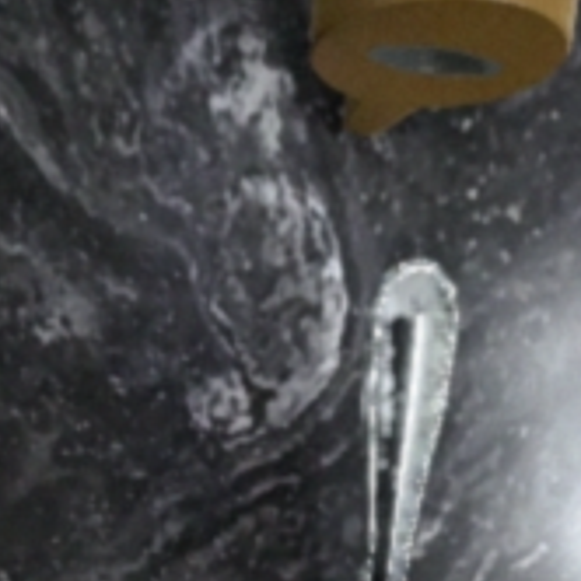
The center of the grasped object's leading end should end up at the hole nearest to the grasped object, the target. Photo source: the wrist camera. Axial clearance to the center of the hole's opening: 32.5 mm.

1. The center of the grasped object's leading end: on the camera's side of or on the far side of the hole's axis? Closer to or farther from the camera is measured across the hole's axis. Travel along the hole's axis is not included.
far side
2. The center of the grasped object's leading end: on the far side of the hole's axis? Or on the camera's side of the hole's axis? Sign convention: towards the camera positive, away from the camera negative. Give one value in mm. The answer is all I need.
-2
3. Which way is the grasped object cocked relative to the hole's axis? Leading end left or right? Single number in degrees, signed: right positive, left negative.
+1
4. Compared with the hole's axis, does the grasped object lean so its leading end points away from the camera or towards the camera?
towards
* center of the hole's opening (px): (435, 62)
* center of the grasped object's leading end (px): (420, 257)
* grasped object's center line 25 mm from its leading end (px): (406, 385)
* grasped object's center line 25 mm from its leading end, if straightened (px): (408, 386)
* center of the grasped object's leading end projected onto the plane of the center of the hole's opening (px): (437, 67)
